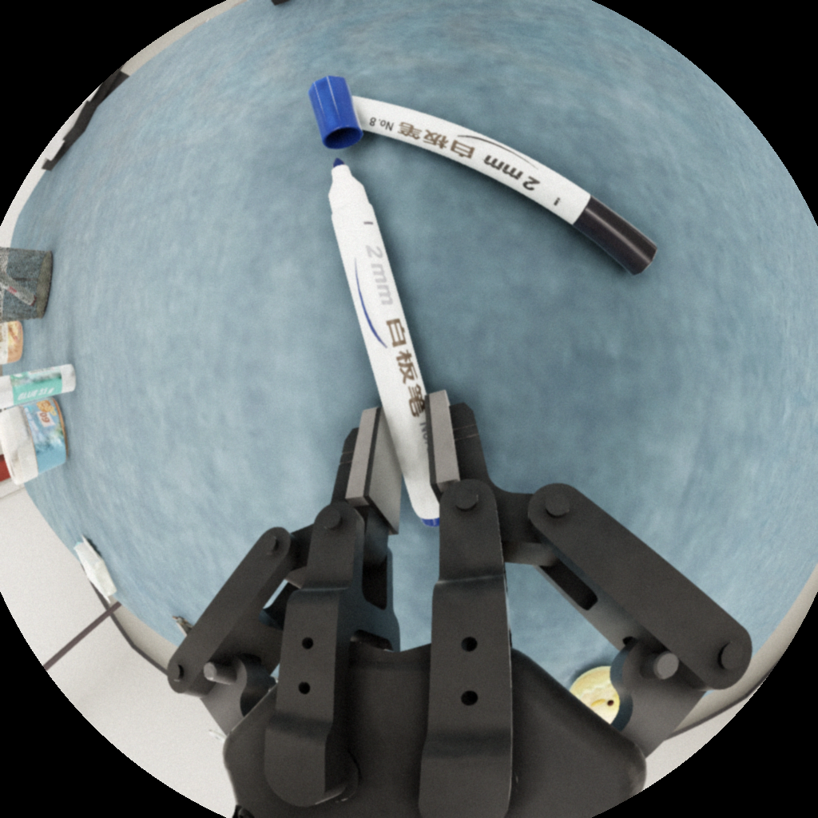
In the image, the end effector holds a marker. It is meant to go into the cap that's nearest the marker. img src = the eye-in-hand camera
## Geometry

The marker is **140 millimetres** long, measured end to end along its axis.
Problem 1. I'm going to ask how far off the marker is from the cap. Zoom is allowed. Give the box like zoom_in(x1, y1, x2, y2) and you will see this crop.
zoom_in(240, 100, 390, 250)
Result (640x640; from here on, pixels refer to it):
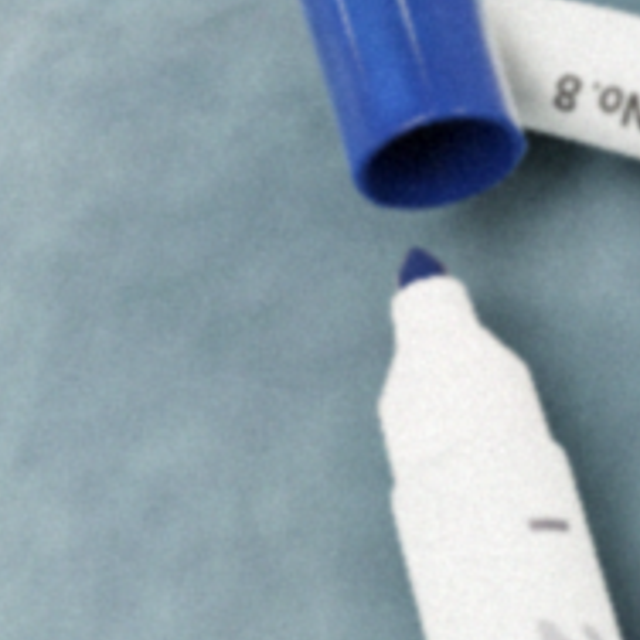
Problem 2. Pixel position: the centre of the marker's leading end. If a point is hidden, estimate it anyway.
(415, 252)
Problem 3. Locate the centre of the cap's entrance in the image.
(440, 163)
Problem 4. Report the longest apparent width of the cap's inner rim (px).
155 px
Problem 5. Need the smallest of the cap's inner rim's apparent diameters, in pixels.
80 px
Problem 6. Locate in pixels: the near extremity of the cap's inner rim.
(430, 123)
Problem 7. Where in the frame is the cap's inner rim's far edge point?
(449, 201)
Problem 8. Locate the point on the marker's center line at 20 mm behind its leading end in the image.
(462, 421)
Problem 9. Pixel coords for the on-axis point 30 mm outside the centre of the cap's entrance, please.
(519, 439)
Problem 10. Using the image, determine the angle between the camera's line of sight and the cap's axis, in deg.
54°
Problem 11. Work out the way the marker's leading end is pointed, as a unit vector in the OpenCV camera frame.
[-0.27, -0.95, -0.16]
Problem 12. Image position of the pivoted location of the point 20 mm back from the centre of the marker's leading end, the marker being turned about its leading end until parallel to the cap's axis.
(464, 431)
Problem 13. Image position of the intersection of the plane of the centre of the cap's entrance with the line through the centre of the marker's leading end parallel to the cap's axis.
(403, 209)
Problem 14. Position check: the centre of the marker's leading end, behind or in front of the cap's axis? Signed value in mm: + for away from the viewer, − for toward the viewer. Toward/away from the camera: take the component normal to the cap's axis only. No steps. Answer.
5.8
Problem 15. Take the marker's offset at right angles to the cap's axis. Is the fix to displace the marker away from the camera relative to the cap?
No
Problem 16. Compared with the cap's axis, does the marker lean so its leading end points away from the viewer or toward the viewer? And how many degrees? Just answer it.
Away, 6°
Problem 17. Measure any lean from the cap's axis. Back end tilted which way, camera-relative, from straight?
Toward the camera.
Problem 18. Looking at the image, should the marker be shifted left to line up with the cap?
No
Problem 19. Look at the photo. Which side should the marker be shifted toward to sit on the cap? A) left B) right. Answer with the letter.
B
